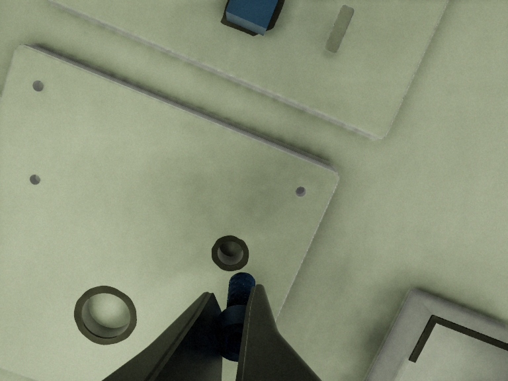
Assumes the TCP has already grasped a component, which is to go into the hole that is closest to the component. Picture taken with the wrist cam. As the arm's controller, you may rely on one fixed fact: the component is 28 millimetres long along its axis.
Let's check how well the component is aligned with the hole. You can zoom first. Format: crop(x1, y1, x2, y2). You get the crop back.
crop(170, 230, 320, 380)
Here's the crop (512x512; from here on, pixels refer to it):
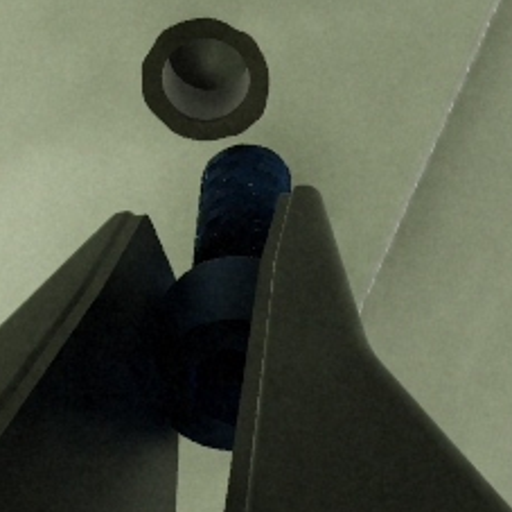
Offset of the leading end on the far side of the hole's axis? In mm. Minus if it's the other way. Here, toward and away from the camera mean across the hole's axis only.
4.9
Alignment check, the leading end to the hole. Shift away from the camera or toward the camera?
toward
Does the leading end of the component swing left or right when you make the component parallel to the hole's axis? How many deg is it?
0°
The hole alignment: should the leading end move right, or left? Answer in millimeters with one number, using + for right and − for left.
-4.7
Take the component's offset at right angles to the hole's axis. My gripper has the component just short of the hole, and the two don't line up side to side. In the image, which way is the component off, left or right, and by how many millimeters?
Right, 4.7 mm
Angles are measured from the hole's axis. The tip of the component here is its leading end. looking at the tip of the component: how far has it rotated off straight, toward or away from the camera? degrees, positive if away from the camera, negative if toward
-11°
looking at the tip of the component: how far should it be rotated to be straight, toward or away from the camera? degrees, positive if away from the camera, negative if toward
+11°
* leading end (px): (246, 178)
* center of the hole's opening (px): (205, 80)
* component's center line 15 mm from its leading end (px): (240, 279)
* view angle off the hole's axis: 19°
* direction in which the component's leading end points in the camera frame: [0.01, -0.38, 0.92]
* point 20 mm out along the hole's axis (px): (196, 156)
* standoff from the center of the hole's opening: 12.2 mm
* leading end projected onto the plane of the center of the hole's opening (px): (248, 131)
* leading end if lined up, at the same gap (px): (200, 124)
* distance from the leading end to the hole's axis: 6.8 mm
